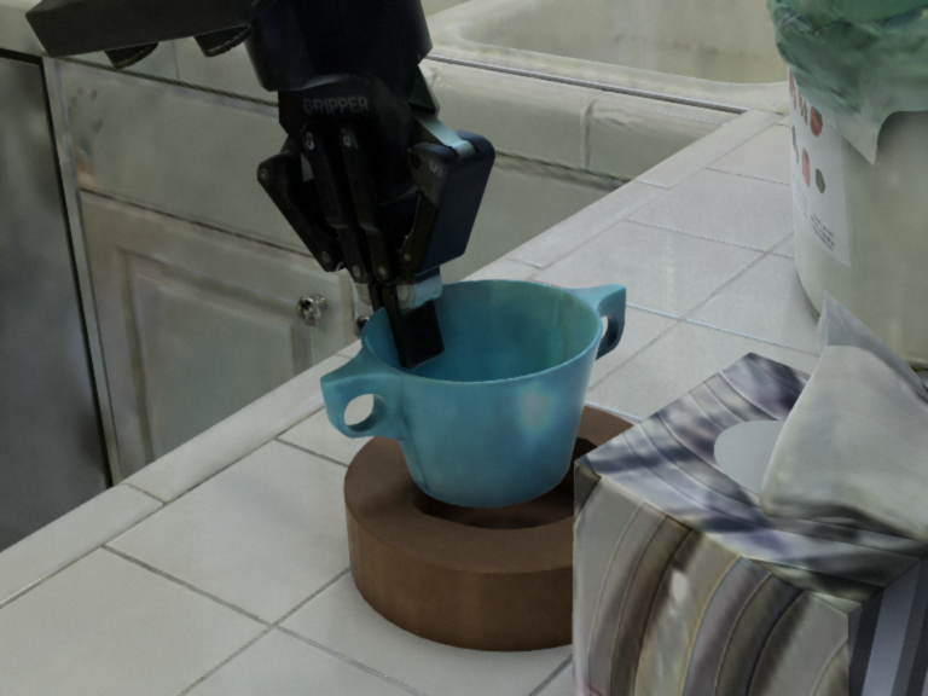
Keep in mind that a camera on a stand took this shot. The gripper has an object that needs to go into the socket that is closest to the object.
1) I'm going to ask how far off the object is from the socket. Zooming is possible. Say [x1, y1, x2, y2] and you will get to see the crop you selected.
[270, 210, 630, 570]
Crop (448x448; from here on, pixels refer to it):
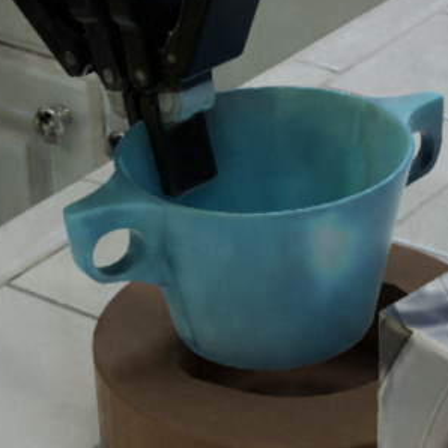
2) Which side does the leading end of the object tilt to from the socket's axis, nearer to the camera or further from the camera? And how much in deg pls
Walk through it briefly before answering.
If it were straight, the object would be seen about 58° from end-on
It's seen about 59° from end-on
Its top leans 59 - 58 = 1° further from the camera, so its leading end points nearer to the camera
Answer: nearer, 1°
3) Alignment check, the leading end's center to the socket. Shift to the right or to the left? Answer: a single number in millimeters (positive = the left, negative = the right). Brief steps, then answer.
Leading end at (273, 320), socket at (297, 329)
Gap along the axis ≈ 3.0 mm
Pushed straight in, it lands at (274, 327)
Its miss has a component of 23.1 px to the left
Scale that way ≈ 2.94 px/mm
Offset = 23.1 / 2.94 = 7.9 mm
Answer: -7.9
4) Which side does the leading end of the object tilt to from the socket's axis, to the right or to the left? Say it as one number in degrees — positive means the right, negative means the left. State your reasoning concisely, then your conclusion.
Leading end at (273, 320)
50 mm back along its center line: (266, 189)
If it were straight, that would be at (269, 190)
The difference has a component of 2.3 px to the left
At about 3.04 px/mm, that's 2.3 / 3.04 = 0.8 mm
Its top leans asin(0.8 / 50) = 1° that way, so its leading end points to the right
Answer: 1
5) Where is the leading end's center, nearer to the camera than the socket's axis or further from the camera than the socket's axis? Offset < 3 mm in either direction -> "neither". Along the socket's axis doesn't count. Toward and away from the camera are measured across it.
neither
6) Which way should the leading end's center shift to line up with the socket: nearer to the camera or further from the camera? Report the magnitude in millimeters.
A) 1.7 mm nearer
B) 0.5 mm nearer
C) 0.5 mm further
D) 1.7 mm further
A
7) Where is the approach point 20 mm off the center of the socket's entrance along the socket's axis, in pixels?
(295, 278)
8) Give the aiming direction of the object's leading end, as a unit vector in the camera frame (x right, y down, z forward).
[0.05, 0.89, 0.44]
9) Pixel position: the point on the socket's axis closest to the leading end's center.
(297, 322)
